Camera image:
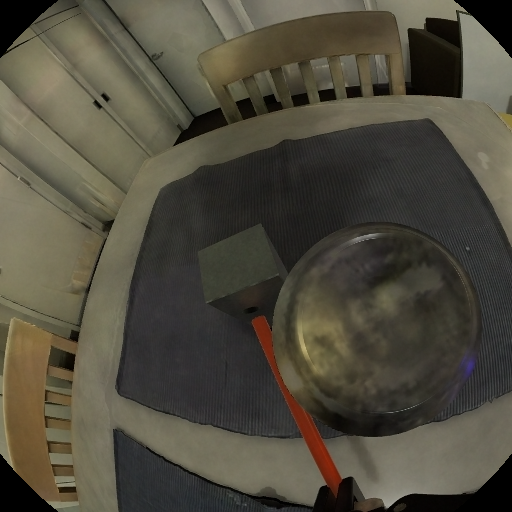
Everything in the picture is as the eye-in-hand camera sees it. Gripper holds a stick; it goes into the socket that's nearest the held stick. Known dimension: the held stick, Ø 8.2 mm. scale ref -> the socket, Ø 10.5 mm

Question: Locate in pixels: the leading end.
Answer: (258, 319)
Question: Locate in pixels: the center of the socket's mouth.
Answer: (251, 310)
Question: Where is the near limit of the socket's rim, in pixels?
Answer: (250, 307)
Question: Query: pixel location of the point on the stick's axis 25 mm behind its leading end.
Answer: (275, 358)
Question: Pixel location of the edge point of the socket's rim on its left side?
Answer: (242, 312)
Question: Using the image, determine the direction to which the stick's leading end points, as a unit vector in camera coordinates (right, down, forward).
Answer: [-0.37, -0.74, 0.57]
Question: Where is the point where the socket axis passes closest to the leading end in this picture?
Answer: (253, 320)
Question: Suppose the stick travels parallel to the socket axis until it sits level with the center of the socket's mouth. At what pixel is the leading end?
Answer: (255, 309)
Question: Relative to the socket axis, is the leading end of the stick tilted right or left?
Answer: Left
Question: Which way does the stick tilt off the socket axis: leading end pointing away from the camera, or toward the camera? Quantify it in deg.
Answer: Away, 4°
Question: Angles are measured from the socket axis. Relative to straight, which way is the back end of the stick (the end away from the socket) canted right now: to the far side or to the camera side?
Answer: Camera side
